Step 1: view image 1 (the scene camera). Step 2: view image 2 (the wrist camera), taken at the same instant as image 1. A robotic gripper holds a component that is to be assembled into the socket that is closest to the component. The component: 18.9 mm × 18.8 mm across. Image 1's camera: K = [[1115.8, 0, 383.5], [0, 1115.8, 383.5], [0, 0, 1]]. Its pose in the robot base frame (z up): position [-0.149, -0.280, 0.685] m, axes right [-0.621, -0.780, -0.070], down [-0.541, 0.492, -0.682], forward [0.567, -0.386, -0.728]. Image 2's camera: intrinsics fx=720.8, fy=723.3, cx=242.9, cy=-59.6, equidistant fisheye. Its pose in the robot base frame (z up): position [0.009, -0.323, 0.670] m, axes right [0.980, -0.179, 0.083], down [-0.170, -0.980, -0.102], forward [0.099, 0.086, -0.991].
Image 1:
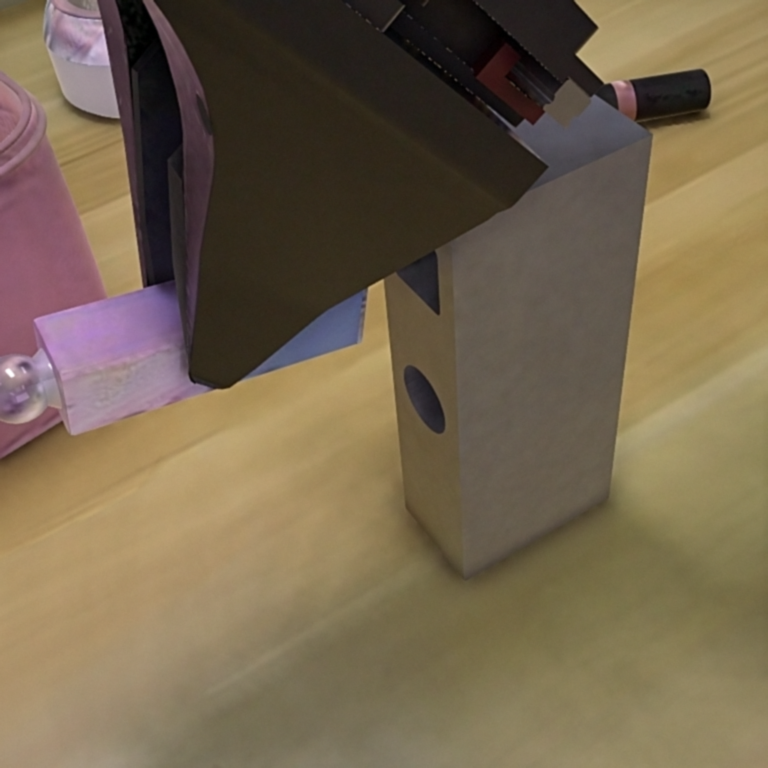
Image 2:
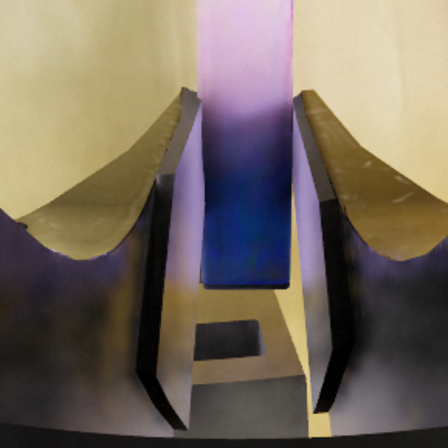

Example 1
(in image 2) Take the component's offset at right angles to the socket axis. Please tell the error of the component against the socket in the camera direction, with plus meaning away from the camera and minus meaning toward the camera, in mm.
+6 mm
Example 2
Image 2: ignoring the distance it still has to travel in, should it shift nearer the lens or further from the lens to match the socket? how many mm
nearer the lens, 6 mm
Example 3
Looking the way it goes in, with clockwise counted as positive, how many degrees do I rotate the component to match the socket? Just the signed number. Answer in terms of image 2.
-5
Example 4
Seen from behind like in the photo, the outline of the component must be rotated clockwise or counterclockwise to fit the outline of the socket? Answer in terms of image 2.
counterclockwise
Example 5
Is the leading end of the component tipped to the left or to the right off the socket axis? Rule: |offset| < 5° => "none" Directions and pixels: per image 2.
none
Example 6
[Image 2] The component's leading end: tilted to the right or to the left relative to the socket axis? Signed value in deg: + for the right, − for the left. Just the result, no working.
-3
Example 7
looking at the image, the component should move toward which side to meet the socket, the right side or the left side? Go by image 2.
the left side
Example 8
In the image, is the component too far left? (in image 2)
No
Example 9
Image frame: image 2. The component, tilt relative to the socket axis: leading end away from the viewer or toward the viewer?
away
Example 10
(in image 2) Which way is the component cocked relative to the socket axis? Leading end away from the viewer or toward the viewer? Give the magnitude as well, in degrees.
8° away
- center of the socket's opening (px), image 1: (414, 262)
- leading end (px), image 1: (347, 289)
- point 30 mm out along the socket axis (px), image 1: (298, 316)
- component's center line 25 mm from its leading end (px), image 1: (246, 319)
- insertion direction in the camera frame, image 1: [0.85, -0.42, 0.32]
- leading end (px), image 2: (246, 270)
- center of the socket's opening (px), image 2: (218, 339)
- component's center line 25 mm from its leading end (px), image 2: (245, 168)
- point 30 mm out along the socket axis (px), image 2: (208, 213)
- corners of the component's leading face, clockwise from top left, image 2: (206, 252), (285, 252), (290, 290), (202, 290)
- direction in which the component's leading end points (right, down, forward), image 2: [0.01, 1.00, 0.04]
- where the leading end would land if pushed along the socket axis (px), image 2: (249, 325)
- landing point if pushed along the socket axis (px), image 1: (398, 265)
